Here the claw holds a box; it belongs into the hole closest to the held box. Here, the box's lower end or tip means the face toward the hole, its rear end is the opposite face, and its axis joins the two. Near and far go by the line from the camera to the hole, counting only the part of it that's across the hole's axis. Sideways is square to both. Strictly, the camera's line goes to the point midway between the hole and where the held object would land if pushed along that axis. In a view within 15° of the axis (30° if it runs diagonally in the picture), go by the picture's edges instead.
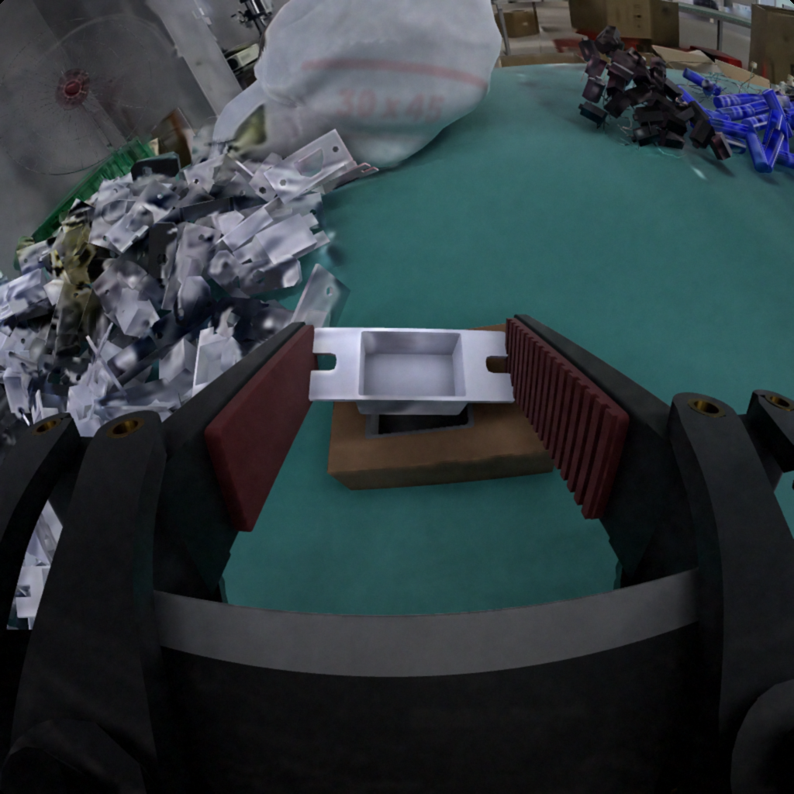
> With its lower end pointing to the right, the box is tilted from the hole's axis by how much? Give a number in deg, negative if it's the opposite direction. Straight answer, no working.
-14

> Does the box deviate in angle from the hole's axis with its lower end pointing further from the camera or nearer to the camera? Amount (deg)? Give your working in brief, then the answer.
Lower end at (409, 383)
10 mm back along its center line: (411, 369)
If it were straight, that would be at (401, 366)
The difference has a component of 5.8 px nearer to the camera
At about 2.55 px/mm, that's 5.8 / 2.55 = 2.3 mm
Its rear end leans asin(2.3 / 10) = 13° that way, so its lower end points further from the camera
So: further, 13°
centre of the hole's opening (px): (417, 398)
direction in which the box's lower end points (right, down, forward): [-0.03, 0.39, 0.92]
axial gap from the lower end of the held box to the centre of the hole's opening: 11.1 mm
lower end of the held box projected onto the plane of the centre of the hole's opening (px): (417, 399)
